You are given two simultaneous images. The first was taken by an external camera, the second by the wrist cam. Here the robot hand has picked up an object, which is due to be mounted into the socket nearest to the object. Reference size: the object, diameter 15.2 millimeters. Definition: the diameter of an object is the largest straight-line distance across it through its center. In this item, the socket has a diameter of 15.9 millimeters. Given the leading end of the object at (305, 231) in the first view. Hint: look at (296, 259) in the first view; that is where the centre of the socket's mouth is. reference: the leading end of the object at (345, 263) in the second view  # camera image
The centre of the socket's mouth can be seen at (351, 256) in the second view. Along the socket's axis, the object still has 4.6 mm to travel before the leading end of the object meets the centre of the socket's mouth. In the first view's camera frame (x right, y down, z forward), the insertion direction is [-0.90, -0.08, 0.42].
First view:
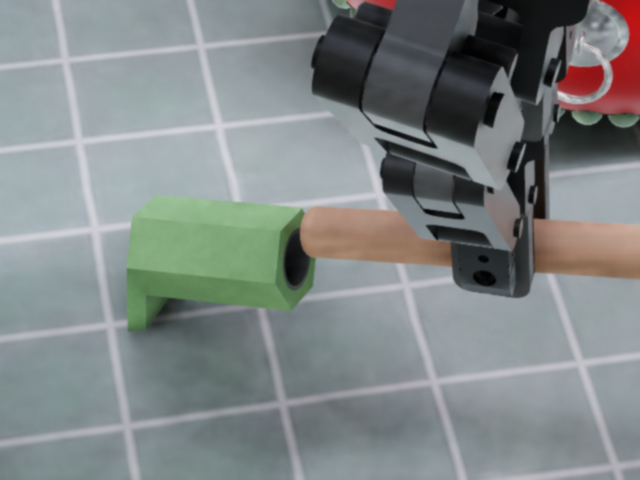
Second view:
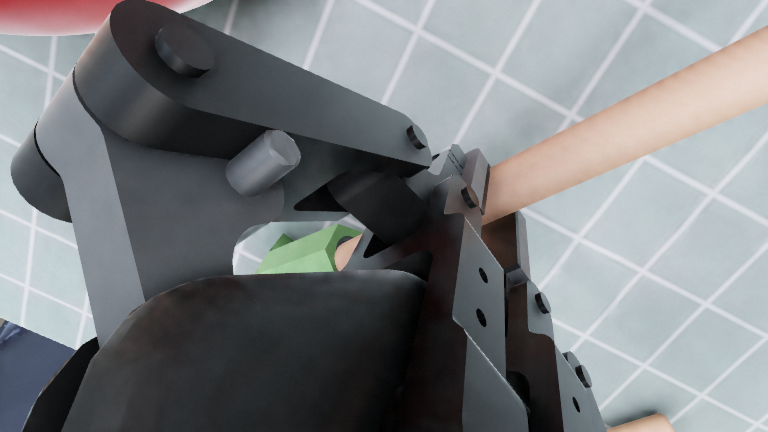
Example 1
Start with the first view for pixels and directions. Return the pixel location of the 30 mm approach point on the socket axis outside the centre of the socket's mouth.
(389, 268)

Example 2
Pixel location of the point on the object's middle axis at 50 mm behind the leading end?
(470, 241)

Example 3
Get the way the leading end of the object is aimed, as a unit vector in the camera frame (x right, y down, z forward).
[-0.94, -0.06, 0.33]

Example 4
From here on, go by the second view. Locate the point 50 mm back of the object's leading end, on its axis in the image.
(448, 215)

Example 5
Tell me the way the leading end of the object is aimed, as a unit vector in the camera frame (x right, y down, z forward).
[-0.73, 0.38, 0.56]

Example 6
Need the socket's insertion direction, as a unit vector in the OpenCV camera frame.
[-0.76, 0.30, 0.58]

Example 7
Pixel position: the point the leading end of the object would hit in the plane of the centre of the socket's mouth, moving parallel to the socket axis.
(337, 266)

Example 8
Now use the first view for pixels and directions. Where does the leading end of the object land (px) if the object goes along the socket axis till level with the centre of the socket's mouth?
(291, 229)

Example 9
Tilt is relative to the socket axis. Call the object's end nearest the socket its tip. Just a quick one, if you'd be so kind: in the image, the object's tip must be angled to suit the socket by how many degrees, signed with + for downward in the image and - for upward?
-2°

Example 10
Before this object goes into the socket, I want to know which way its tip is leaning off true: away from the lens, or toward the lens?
Toward the lens

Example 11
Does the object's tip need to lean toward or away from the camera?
It needs to lean away from the camera.

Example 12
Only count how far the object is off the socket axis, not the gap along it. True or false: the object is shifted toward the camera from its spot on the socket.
True

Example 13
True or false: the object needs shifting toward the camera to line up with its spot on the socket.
False
